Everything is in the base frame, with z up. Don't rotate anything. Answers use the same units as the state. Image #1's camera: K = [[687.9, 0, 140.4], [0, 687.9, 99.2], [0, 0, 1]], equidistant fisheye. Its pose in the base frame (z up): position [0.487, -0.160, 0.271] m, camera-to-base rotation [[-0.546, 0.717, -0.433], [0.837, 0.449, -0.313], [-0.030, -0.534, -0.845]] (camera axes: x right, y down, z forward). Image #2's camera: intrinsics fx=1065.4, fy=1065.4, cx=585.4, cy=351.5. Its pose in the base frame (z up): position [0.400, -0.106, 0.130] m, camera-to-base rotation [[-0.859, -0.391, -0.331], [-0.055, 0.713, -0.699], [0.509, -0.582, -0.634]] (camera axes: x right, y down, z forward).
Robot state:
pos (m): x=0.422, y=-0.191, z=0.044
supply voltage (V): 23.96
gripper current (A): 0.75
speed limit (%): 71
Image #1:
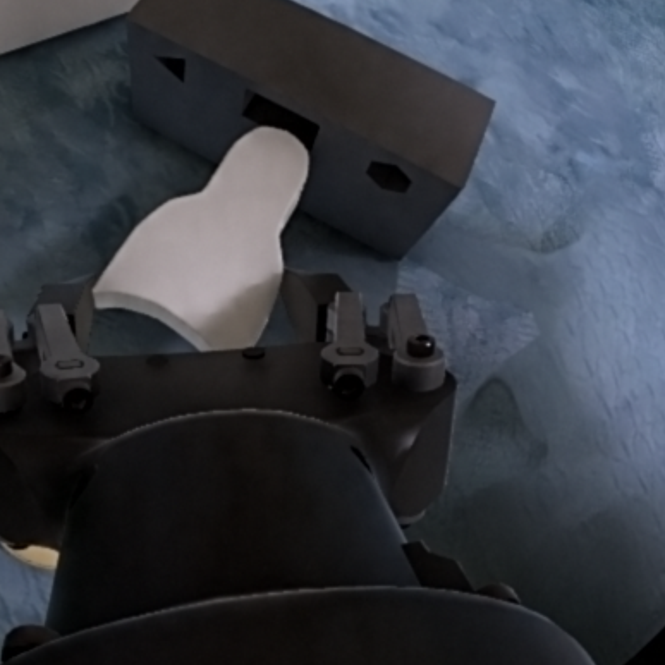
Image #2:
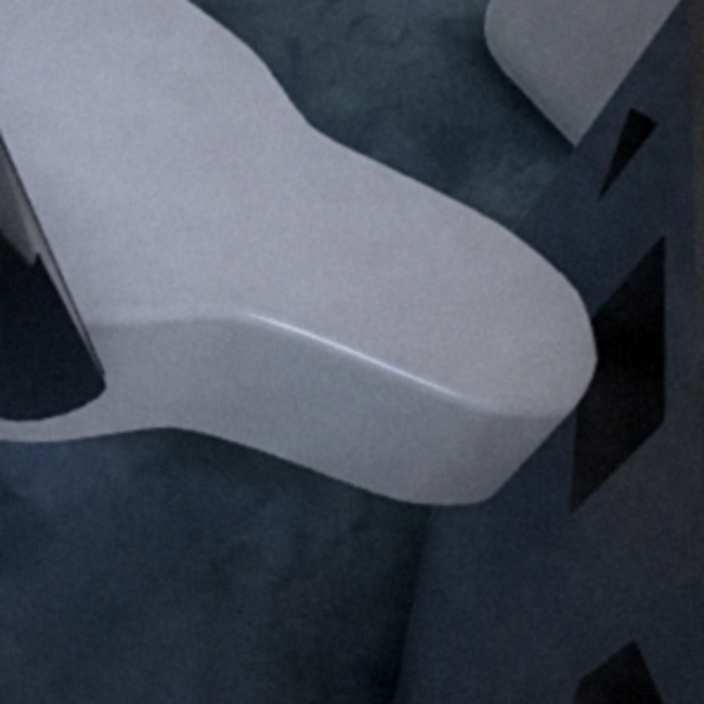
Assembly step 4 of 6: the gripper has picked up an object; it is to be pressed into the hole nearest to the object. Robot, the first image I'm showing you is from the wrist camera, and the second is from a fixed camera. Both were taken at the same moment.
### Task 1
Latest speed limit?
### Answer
71%
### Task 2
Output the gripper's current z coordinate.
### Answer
0.044
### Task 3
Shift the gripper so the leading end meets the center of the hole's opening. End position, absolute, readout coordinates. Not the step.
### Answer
x=0.416, y=-0.197, z=0.047
